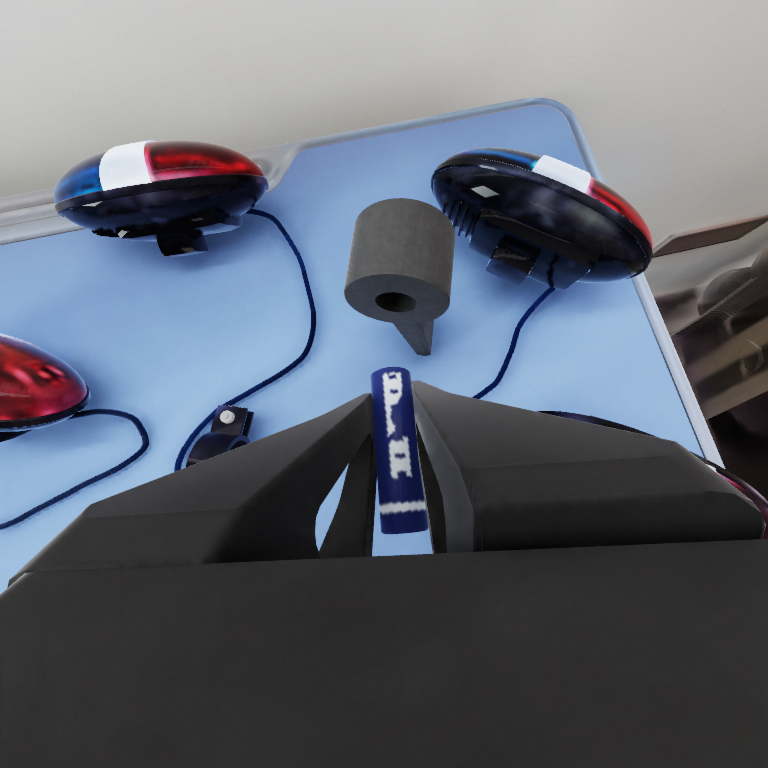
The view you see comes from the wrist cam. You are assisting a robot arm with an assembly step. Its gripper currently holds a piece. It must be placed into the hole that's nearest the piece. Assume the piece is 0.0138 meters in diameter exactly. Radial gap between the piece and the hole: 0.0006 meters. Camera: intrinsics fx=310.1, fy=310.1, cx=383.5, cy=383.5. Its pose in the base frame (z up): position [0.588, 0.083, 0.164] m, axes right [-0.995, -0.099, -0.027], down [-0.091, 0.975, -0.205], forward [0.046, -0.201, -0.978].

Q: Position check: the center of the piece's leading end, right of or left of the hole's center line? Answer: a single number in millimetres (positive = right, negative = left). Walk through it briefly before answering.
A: Leading end at (389, 372), hole at (396, 302)
Gap along the axis ≈ 25.5 mm
Pushed straight in, it lands at (398, 304)
Its miss has a component of 2.1 px right
Scale that way ≈ 2.77 px/mm
Offset = 2.1 / 2.77 = 0.8 mm
Answer: 0.8

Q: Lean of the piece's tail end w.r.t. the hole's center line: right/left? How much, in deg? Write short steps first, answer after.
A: Leading end at (389, 372)
50 mm back along its center line: (405, 531)
If it were straight, that would be at (371, 525)
The difference has a component of 32.2 px right
At about 3.33 px/mm, that's 32.2 / 3.33 = 9.7 mm
Its tail end leans asin(9.7 / 50) = 11° that way, so its leading end points left
Answer: Right, 11 deg

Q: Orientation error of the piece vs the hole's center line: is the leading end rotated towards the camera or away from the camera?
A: Away

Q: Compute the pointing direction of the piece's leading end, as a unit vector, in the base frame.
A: [0.18, -0.97, -0.17]

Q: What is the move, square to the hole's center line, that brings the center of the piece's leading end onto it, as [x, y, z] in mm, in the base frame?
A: [0.7, 0.0, 0.8]

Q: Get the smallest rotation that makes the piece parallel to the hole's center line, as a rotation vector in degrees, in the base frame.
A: [-10, 0, -12]

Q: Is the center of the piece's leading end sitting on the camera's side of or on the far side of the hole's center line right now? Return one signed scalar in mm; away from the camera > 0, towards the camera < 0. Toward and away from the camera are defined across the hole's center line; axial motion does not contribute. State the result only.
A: 0.8

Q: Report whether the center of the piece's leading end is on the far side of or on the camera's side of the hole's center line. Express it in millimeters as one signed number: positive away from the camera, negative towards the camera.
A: 0.8

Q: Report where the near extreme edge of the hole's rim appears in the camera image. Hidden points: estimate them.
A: (397, 292)

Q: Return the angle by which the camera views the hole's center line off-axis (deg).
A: 64 deg

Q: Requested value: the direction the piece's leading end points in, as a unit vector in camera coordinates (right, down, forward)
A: [-0.08, -0.93, 0.37]

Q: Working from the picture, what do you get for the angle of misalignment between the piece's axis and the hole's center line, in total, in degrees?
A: 15 deg
